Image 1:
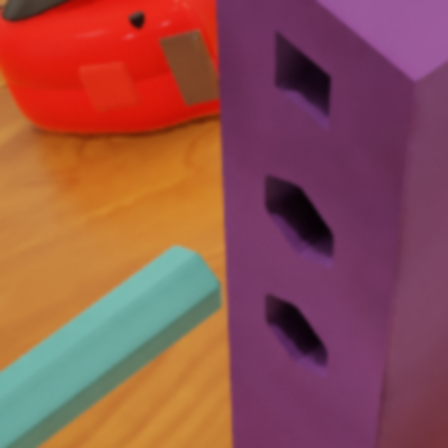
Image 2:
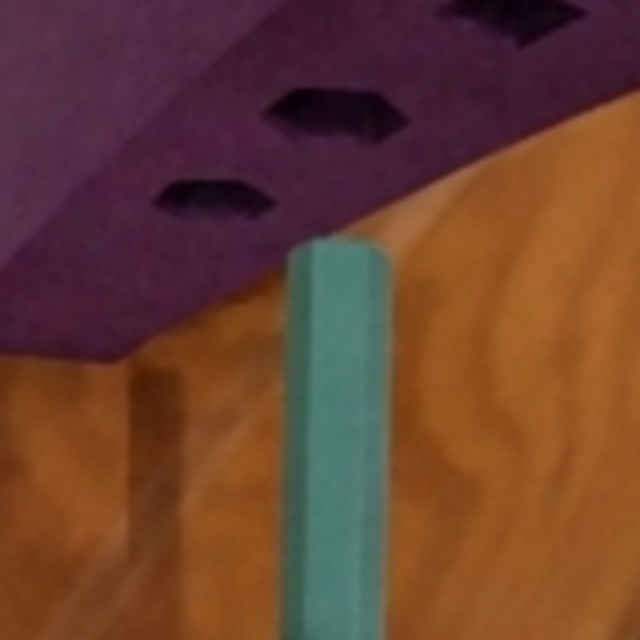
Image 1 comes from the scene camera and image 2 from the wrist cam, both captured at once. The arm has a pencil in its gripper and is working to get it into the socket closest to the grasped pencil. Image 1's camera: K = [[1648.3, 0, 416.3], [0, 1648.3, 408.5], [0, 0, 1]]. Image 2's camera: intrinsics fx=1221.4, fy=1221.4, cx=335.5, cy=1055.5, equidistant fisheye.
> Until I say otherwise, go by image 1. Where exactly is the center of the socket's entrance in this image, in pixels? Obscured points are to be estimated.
(298, 221)

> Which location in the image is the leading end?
(200, 274)

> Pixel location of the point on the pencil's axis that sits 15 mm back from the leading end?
(98, 350)

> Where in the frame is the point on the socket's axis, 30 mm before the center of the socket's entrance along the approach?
(97, 361)

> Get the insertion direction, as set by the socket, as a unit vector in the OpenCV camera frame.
[0.72, -0.56, 0.41]

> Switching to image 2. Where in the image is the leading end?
(340, 251)

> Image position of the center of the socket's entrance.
(335, 118)

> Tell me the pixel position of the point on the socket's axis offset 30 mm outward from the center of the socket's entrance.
(323, 421)

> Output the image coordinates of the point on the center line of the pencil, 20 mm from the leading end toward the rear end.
(334, 470)

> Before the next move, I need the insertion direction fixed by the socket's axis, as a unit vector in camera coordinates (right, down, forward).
[0.03, -0.96, -0.29]

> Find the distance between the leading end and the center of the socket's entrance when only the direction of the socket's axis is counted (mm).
14.7

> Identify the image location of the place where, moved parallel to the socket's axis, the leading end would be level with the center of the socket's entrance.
(345, 108)

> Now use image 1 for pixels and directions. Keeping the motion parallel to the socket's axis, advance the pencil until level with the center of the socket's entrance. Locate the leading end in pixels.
(297, 208)

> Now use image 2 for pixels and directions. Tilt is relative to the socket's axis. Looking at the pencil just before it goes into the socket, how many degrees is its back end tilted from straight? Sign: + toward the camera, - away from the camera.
-2°

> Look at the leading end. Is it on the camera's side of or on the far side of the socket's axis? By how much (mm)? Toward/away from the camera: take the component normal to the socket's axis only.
2.1 mm to the camera's side

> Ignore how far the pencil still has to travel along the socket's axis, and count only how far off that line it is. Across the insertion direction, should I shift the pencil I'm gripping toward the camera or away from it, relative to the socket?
I should shift it away from the camera.

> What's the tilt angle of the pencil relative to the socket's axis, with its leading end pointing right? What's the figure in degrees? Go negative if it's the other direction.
-1

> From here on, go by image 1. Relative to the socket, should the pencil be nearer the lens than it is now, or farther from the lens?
Farther

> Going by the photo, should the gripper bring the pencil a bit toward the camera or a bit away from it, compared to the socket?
A bit away from the camera, 1.8 mm.
